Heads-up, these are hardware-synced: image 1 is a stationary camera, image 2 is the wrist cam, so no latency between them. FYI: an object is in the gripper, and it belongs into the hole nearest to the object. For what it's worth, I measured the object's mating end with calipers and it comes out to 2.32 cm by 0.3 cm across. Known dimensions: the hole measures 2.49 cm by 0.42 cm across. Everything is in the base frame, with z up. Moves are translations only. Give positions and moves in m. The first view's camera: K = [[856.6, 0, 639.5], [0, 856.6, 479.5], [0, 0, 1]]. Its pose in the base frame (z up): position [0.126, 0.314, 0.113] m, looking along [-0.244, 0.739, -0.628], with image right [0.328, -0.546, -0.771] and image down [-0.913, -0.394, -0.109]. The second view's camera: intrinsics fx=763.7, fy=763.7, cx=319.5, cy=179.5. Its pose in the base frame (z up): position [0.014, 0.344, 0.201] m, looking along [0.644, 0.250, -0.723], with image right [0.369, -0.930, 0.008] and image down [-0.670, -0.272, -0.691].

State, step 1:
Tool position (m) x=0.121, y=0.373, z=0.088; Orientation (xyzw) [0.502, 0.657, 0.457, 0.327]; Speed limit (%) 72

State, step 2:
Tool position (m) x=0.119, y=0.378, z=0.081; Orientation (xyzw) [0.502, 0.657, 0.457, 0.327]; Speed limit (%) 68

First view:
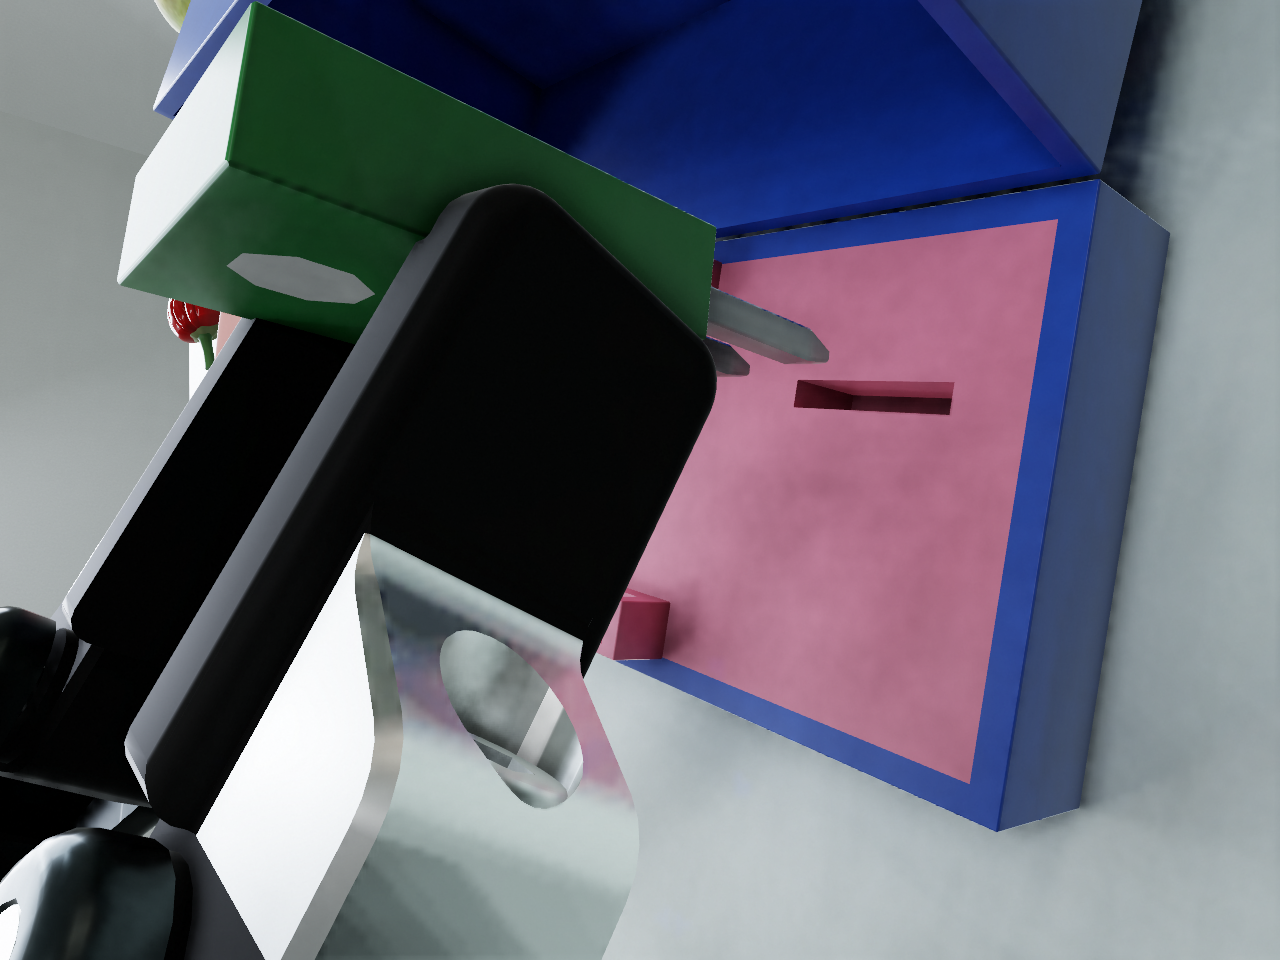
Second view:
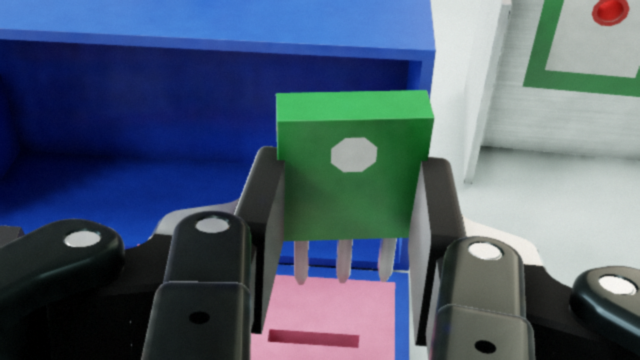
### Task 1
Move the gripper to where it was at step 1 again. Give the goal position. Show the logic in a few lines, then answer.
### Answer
Now at x=0.119, y=0.378, z=0.081
Move by x=0.002, y=-0.005, z=0.007
x: 0.119 + 0.002 = 0.121
y: 0.378 - 0.005 = 0.373
z: 0.081 + 0.007 = 0.088
So: x=0.121, y=0.373, z=0.088
